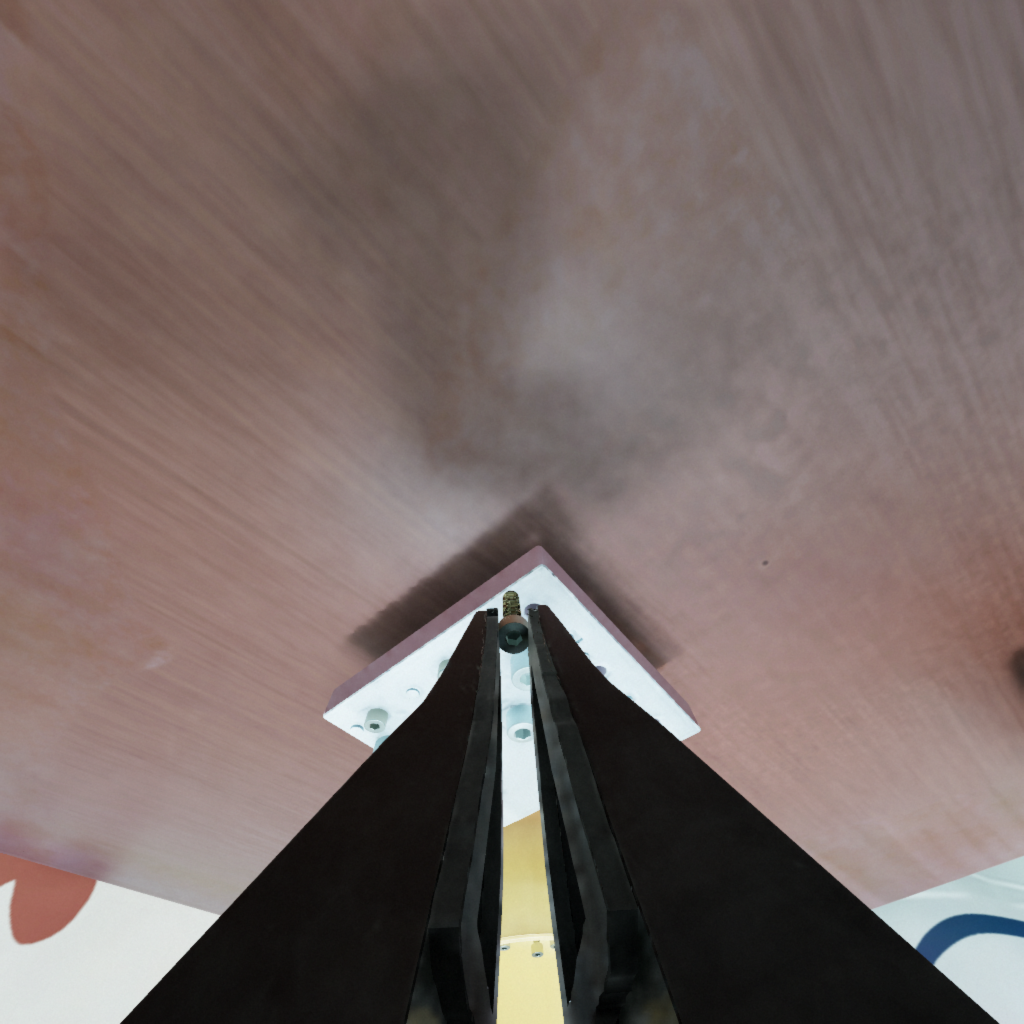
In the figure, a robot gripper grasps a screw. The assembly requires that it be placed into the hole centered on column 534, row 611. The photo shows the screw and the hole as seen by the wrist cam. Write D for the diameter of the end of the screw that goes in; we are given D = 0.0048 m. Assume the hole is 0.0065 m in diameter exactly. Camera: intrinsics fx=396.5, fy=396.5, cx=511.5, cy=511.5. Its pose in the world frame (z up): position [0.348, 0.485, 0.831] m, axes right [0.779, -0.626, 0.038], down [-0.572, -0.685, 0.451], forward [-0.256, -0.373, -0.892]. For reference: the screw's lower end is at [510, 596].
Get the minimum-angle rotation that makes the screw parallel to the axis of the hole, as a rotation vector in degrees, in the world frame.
[12, -10, 0]
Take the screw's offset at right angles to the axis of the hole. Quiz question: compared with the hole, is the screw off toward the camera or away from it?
Toward it
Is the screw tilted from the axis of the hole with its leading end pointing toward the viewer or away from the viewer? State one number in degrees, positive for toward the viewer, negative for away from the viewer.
-16
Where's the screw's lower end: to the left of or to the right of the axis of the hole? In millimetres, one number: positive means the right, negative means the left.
-7.0
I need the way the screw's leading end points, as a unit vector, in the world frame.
[-0.17, -0.21, -0.96]
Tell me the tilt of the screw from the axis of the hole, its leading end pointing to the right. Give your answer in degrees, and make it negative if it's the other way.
-1
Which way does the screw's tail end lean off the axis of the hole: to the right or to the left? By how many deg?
1° right
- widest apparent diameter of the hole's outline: 19 px
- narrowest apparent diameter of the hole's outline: 15 px
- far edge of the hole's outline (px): [534, 619]
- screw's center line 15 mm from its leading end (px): [512, 619]
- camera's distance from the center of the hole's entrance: 14.0 cm
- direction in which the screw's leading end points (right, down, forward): [-0.04, -0.19, 0.98]
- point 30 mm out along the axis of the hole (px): [543, 685]
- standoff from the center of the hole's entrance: 11.3 mm
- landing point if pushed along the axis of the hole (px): [509, 573]
